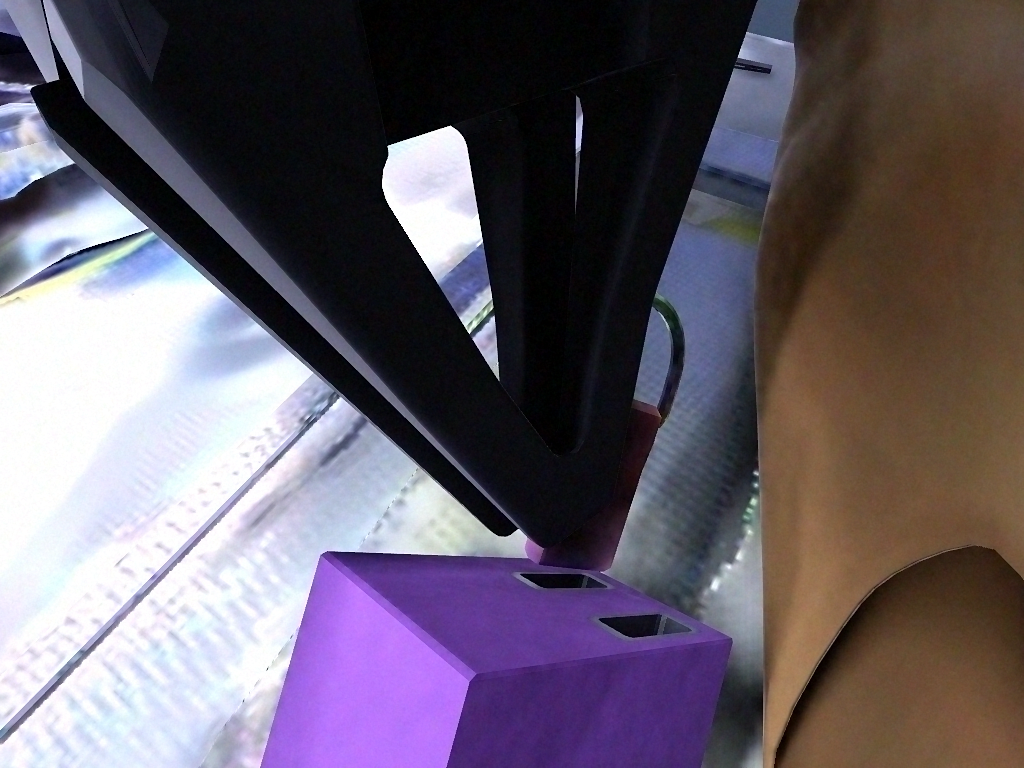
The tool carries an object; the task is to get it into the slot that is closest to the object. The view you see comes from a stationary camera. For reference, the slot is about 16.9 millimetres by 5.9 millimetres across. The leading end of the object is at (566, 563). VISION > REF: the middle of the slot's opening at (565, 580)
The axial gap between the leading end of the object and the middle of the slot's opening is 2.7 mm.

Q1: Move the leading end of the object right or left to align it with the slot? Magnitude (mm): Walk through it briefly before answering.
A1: Leading end at (566, 563), slot at (565, 580)
Gap along the axis ≈ 2.7 mm
Pushed straight in, it lands at (562, 579)
Its miss has a component of 3.0 px left
Scale that way ≈ 6.22 px/mm
Offset = 3.0 / 6.22 = 0.5 mm
=> right, 0.5 mm

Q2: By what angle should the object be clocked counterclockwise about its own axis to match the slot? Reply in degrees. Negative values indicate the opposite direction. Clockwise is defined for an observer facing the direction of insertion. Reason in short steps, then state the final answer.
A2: Across its leading end, its midline runs from (528, 559) to (601, 567)
Matched to the slot, that would run from (533, 563) to (596, 564)
So it's rolled about 8° clockwise
=> 8

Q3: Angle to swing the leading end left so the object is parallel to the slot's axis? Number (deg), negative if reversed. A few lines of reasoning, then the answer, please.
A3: Leading end at (566, 563)
10 mm back along its center line: (585, 505)
If it were straight, that would be at (582, 504)
The difference has a component of 3.1 px right
At about 6.2 px/mm, that's 3.1 / 6.2 = 0.5 mm
Its back end leans asin(0.5 / 10) = 3° that way, so its leading end points left
=> -3

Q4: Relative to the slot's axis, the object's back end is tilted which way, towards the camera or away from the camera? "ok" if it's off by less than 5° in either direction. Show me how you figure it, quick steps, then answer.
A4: If it were straight, the object would be seen about 78° from end-on
It's seen about 75° from end-on
Its back end leans 78 - 75 = 3° towards the camera, so its leading end points away from the camera
=> ok
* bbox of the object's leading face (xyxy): [520, 553, 611, 574]
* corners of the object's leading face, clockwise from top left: (520, 553), (592, 561), (611, 574), (537, 566)
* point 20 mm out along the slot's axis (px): (597, 462)
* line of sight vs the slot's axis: 76°
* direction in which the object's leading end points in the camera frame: [-0.31, 0.95, 0.01]
